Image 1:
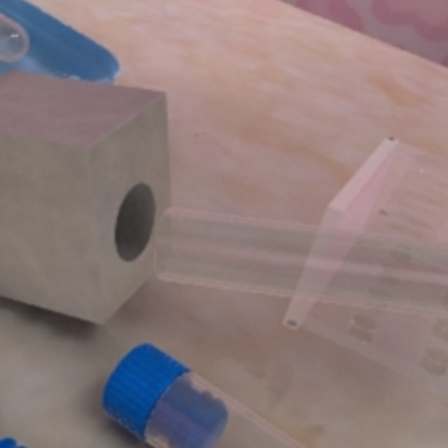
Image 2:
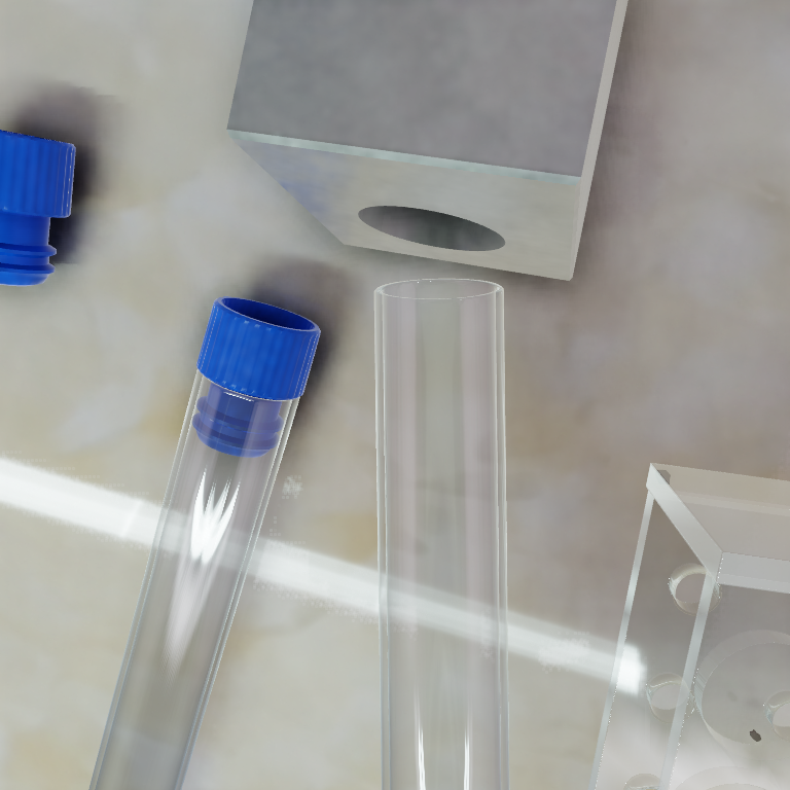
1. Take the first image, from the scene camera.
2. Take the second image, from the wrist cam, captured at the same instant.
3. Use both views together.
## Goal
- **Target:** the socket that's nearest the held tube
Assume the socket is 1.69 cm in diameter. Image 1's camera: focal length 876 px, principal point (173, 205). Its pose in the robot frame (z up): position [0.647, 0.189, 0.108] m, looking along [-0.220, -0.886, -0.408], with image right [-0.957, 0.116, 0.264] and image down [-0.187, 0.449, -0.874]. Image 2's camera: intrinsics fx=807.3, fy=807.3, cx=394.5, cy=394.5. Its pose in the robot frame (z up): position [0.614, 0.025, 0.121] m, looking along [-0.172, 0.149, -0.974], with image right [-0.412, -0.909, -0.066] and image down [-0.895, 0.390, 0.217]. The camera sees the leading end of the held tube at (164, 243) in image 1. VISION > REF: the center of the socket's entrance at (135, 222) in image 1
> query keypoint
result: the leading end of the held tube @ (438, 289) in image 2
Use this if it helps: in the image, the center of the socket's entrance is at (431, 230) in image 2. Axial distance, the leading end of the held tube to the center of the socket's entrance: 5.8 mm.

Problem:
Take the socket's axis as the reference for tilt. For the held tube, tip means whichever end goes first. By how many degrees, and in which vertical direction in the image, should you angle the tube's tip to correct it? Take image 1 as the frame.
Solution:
5° up
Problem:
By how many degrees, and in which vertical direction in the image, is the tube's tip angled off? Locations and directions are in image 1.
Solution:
5° down
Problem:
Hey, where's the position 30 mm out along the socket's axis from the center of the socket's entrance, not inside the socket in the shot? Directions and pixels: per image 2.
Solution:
(378, 490)
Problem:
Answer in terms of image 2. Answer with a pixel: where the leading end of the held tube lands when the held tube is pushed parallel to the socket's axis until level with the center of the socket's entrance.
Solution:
(448, 241)
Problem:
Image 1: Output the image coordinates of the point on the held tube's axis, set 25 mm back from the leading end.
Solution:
(283, 258)
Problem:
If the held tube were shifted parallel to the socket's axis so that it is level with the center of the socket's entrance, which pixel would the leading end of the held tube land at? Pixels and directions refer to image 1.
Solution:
(140, 237)
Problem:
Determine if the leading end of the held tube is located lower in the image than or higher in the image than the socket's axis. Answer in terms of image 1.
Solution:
Lower
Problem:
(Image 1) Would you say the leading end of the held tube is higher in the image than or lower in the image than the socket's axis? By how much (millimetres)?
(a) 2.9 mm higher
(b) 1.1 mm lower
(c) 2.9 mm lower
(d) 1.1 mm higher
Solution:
c
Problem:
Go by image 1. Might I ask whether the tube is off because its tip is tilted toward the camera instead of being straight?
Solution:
Yes
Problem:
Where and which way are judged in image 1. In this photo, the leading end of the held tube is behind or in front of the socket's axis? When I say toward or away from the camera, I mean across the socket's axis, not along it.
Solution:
Behind
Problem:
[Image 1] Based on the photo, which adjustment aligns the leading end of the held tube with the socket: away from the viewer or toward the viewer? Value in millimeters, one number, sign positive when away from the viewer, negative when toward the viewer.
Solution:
-3.5
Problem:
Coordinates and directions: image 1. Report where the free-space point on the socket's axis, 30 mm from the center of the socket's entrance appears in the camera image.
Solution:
(270, 252)
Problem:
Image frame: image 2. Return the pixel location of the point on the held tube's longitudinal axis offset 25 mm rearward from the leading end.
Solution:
(441, 502)
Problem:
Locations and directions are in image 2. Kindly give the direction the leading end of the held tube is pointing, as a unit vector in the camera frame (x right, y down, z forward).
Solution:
[-0.01, -1.00, 0.03]
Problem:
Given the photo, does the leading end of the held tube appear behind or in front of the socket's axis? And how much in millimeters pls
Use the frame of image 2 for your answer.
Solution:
4.0 mm behind
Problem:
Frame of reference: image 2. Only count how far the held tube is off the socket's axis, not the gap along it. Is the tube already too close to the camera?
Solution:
No
